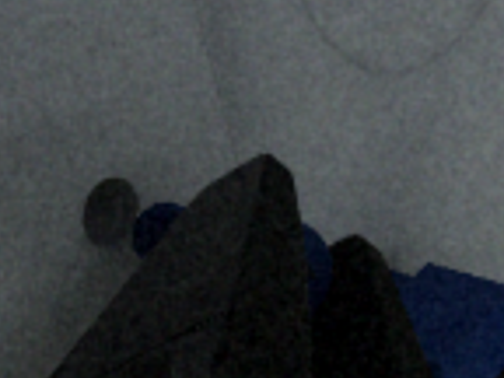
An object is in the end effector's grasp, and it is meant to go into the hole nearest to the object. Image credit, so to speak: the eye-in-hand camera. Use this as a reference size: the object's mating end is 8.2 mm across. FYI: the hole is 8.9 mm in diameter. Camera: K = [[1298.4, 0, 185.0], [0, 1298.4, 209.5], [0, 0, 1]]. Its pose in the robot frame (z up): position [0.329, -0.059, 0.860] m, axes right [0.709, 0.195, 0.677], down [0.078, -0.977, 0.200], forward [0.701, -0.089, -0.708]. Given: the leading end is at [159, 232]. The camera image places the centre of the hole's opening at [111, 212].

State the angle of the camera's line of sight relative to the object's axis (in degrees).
32 degrees
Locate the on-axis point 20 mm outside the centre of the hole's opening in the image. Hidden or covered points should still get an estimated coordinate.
[222, 247]
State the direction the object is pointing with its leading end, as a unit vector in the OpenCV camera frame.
[-0.51, -0.16, 0.84]
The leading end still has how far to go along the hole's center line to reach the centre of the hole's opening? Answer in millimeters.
5 mm
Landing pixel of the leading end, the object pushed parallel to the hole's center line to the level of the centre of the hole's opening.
[136, 225]
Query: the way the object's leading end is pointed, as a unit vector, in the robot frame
[0.22, -0.01, -0.98]
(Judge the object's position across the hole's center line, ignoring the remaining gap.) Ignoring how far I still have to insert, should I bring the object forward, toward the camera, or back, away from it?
I should bring it forward.
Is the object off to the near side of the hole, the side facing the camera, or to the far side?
far
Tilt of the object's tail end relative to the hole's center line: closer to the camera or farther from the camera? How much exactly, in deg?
closer, 12 degrees
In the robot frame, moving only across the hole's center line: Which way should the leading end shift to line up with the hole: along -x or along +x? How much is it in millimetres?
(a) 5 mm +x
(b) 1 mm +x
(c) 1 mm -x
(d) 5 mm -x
d
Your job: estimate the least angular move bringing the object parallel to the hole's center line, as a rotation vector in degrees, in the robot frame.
[1, 13, 0]
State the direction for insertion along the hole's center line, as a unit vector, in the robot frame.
[0.00, 0.00, -1.00]
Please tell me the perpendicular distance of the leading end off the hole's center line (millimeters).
5 mm
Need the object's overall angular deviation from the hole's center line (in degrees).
13 degrees
